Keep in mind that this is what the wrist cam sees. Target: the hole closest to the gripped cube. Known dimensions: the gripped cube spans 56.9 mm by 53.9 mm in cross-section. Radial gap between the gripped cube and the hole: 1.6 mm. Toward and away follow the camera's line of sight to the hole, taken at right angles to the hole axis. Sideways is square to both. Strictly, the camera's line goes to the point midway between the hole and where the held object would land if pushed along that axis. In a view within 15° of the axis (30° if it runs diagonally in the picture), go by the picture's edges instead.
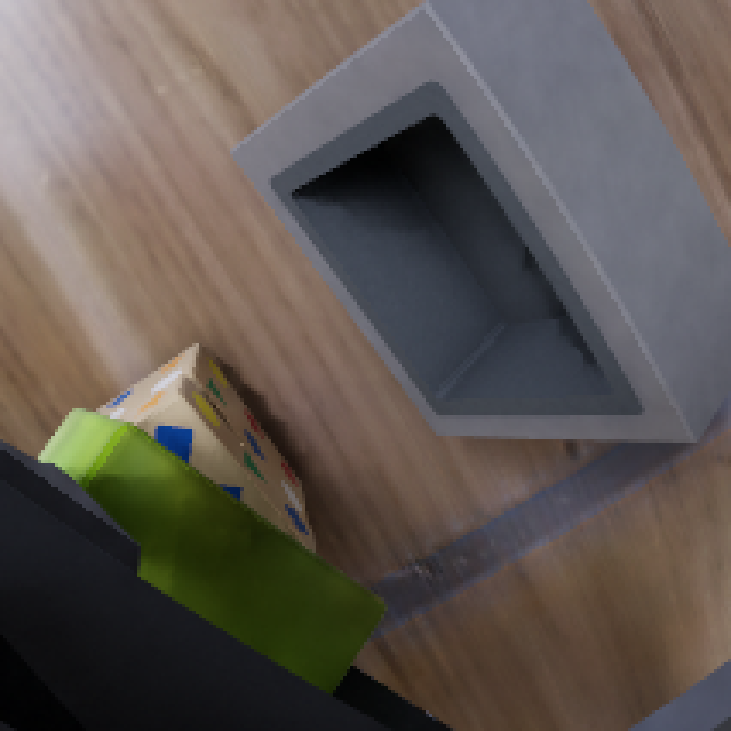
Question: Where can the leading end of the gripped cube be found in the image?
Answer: (217, 497)

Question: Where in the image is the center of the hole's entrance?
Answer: (439, 282)

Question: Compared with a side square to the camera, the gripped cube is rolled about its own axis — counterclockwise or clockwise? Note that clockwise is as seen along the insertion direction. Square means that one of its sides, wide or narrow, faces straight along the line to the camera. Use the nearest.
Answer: clockwise

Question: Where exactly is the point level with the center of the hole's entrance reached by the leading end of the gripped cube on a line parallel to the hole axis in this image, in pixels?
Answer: (413, 309)

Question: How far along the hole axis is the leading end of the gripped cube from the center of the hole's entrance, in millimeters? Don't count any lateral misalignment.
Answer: 58.2 mm

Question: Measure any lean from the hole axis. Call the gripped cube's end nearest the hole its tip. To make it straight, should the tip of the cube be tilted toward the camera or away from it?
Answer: The tip should be tilted 7° away from the camera.

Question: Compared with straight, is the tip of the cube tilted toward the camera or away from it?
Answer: The tip is tilted 7° toward the camera.

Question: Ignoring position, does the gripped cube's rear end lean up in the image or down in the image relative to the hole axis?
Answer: down

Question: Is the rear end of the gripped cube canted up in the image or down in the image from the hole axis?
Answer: down

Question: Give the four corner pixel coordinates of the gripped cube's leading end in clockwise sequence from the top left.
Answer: (75, 404), (128, 418), (393, 605), (275, 546)

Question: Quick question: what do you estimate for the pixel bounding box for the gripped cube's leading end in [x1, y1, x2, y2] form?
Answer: [75, 404, 393, 605]

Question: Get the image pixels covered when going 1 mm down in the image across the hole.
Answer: 5.0

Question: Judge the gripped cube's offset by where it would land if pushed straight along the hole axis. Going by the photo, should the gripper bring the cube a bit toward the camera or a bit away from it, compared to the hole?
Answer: A bit toward the camera, 14.9 mm.

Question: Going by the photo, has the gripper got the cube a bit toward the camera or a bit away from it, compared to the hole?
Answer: A bit away from the camera, 14.9 mm.
